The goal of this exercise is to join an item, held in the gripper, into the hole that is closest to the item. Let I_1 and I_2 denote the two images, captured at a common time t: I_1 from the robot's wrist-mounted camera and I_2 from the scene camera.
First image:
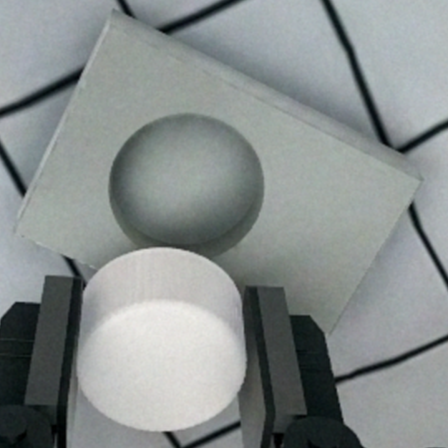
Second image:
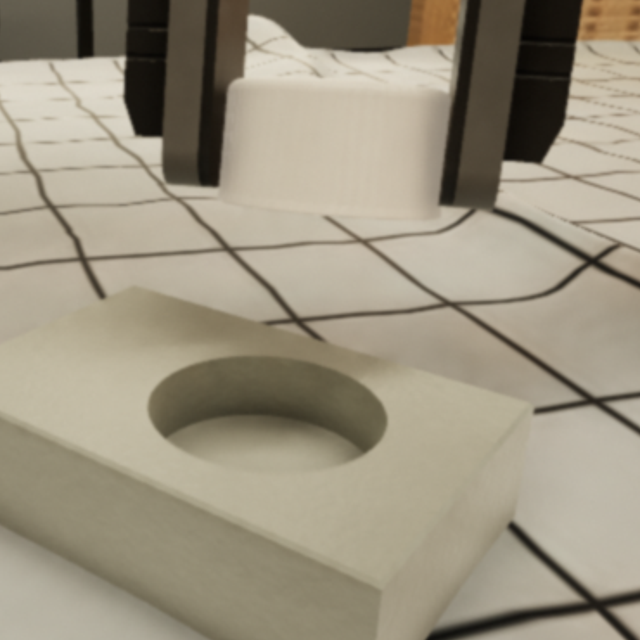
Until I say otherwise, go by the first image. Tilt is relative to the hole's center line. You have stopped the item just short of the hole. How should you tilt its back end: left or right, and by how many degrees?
Right, 2.0°
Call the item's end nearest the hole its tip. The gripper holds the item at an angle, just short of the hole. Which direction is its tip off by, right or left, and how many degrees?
Right, 2.0 degrees
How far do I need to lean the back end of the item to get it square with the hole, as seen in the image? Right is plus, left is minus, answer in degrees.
2.0°
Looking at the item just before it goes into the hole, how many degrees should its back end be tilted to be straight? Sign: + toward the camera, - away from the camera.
+12.2°
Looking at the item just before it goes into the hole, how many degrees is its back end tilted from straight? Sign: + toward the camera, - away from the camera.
-12.2°
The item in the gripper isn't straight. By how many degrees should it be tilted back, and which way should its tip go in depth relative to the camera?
12.2°, tip away from the camera
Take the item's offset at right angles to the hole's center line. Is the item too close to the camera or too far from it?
Too far
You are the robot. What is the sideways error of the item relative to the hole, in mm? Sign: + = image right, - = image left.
-7 mm
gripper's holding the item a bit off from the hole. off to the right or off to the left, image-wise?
to the left
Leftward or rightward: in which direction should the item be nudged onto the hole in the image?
Rightward
